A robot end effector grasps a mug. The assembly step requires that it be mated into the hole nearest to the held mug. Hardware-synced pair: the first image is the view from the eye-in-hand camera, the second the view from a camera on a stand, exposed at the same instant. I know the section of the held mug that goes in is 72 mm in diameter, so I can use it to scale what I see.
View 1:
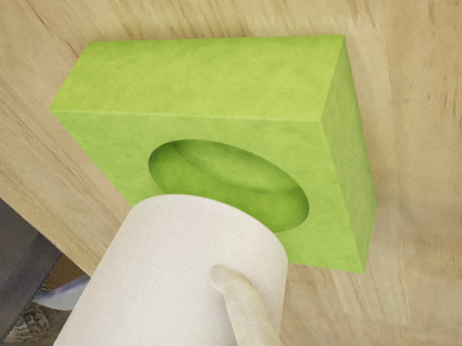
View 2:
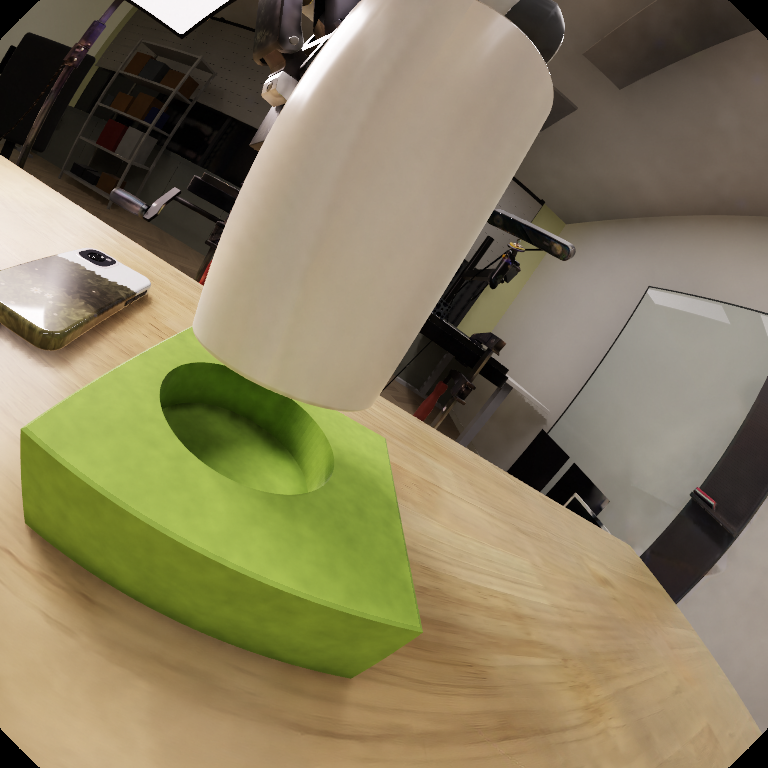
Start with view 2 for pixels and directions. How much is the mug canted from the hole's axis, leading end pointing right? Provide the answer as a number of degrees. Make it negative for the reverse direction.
7

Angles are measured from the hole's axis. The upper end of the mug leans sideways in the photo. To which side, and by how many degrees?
Left, 7°

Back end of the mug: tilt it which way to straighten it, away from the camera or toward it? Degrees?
Toward the camera, 5°

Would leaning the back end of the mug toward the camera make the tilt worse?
No
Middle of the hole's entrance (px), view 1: (226, 190)
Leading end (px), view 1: (206, 244)
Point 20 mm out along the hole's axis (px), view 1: (212, 230)
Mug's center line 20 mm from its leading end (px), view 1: (192, 286)
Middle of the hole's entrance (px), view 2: (251, 419)
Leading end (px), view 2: (284, 361)
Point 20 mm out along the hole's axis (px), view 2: (275, 376)
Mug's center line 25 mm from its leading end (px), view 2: (314, 295)
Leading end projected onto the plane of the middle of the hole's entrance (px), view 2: (251, 419)
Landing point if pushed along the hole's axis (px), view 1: (226, 190)
